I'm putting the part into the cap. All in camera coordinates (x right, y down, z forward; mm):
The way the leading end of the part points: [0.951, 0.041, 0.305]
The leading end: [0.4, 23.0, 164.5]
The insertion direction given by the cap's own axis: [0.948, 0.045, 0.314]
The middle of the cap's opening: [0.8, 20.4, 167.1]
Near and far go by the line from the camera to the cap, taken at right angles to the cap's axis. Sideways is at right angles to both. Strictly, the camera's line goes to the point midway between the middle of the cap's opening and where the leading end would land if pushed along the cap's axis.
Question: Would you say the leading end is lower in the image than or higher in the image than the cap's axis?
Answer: lower

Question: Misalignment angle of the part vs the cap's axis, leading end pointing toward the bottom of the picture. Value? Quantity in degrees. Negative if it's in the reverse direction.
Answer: 0

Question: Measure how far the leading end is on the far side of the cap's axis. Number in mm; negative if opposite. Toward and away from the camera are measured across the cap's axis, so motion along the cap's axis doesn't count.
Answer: -2.0
